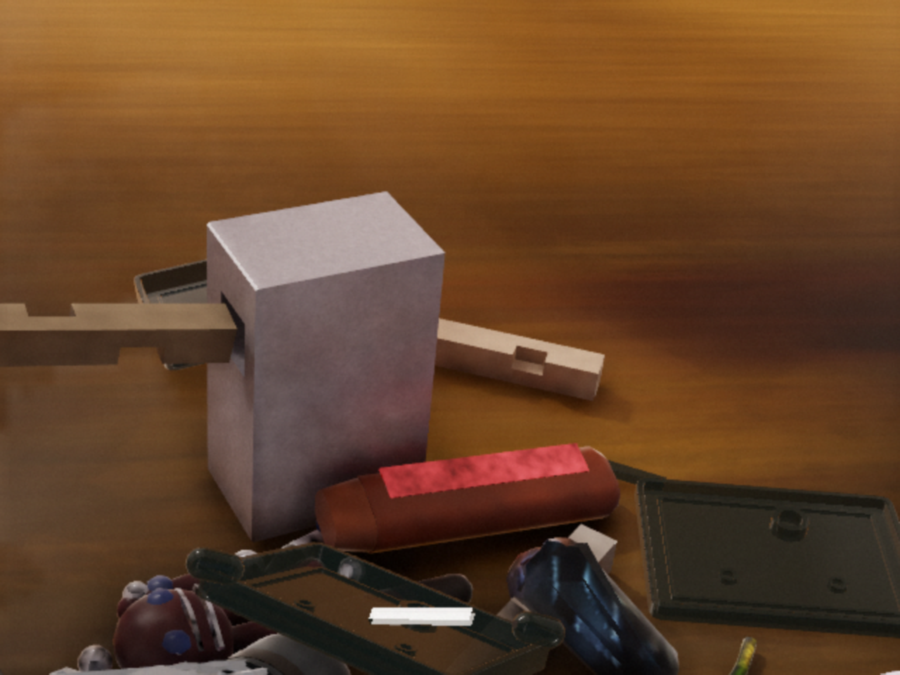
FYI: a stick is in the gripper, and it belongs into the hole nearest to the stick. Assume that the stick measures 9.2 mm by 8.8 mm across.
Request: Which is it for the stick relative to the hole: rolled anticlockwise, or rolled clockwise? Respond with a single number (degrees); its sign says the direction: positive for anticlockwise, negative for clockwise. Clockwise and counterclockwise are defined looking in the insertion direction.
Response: -4

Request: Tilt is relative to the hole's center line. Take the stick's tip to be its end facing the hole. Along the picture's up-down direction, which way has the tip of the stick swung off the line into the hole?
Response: Downward

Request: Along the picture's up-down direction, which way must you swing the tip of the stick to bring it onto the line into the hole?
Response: Upward

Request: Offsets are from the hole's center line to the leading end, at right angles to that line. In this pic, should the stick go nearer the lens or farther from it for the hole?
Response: Farther

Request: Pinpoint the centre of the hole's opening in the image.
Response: (232, 333)

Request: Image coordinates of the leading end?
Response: (227, 333)

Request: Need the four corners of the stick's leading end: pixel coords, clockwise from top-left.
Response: (225, 303), (237, 329), (229, 362), (217, 337)

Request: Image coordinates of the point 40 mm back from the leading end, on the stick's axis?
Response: (35, 334)

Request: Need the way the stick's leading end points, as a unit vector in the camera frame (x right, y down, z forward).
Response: [0.89, -0.01, 0.46]

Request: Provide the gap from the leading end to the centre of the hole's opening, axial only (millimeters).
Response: 2.1 mm

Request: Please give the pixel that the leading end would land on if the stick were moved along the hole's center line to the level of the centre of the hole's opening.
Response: (236, 331)

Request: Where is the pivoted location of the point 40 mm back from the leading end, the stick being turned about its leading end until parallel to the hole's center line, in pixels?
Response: (38, 371)
